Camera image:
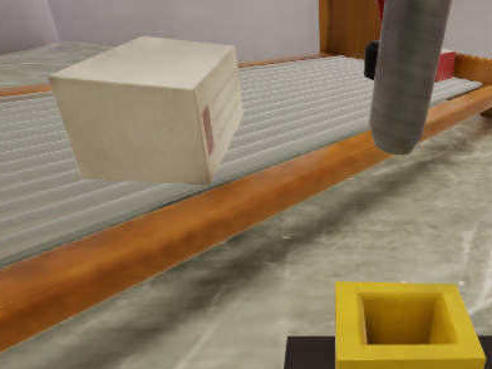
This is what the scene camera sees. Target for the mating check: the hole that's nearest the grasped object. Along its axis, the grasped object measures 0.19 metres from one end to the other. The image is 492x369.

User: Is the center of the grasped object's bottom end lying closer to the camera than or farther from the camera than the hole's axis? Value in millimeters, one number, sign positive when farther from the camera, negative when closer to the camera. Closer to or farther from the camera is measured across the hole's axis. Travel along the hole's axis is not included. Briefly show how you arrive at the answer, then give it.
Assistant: Leading end at (392, 147), hole at (404, 316)
Gap along the axis ≈ 30.4 mm
Pushed straight in, it lands at (381, 318)
Its miss has a component of 4.0 px closer to the camera
Scale that way ≈ 2.93 px/mm
Offset = 4.0 / 2.93 = 1.4 mm
Final answer: -1.4

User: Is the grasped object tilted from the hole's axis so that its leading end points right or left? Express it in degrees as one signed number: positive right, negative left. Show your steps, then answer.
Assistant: Leading end at (392, 147)
10 mm back along its center line: (405, 73)
If it were straight, that would be at (397, 69)
The difference has a component of 8.4 px right
At about 7.46 px/mm, that's 8.4 / 7.46 = 1.1 mm
Its tail end leans asin(1.1 / 10) = 6° that way, so its leading end points left
Final answer: -6

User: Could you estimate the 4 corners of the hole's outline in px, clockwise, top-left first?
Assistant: (358, 292), (439, 293), (456, 342), (362, 343)

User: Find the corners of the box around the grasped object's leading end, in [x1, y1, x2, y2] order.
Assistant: [370, 137, 414, 158]

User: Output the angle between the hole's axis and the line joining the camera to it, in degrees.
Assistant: 57

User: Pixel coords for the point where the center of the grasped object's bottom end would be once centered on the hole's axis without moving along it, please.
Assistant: (421, 148)
